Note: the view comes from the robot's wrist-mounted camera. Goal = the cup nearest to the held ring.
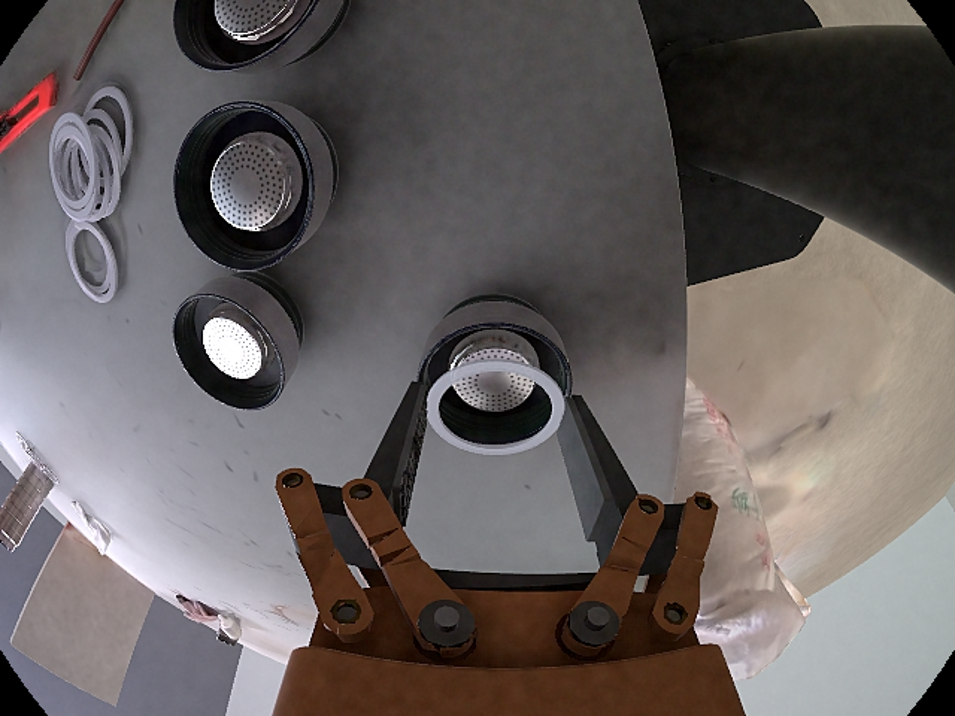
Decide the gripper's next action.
Tilt the held ring's back end 5 degrees to the near side, pivoting on its leading end. Shift the held ring 5 mm to the near side. Then slide it straight in.
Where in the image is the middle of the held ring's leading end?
(495, 411)
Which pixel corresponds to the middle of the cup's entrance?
(494, 391)
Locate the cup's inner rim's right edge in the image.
(568, 388)
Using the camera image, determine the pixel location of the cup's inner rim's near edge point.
(492, 326)
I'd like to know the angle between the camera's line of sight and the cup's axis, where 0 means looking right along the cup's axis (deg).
39 degrees
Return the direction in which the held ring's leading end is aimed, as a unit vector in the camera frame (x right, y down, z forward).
[0.03, -0.64, 0.77]
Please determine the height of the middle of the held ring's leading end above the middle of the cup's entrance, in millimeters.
7 mm
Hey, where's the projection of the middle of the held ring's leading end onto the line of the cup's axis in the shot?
(494, 402)
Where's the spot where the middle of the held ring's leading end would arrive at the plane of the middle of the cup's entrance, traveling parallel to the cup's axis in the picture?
(495, 400)
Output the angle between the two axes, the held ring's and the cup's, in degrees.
5 degrees
